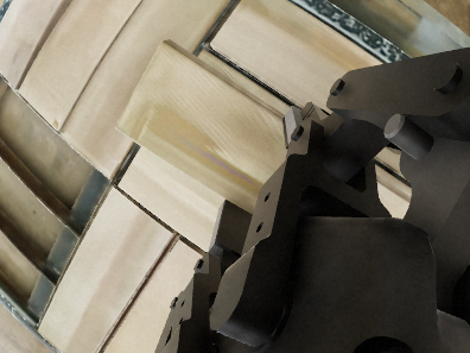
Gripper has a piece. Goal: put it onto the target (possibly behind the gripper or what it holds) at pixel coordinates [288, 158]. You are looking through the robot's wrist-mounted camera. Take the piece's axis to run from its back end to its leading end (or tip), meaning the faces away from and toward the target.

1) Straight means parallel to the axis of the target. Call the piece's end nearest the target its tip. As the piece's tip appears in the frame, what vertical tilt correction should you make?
Tip tilted down

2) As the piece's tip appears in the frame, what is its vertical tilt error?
Tip tilted up

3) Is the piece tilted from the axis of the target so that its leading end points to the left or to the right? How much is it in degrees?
2 degrees left

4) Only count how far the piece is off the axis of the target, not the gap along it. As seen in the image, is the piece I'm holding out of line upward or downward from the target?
downward

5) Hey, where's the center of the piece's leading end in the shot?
(282, 169)

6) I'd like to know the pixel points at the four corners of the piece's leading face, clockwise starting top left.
(170, 38), (423, 204), (369, 264), (124, 121)

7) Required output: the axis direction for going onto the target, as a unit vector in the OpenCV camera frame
[0.01, 0.06, 1.00]

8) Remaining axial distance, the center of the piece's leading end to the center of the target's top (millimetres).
Can't tell exactly from nearly end-on: roughly 22 to 42 mm. A side view would help.

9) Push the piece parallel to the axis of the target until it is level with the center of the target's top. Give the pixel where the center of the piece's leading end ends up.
(282, 163)

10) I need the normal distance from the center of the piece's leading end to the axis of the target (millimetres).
4.4
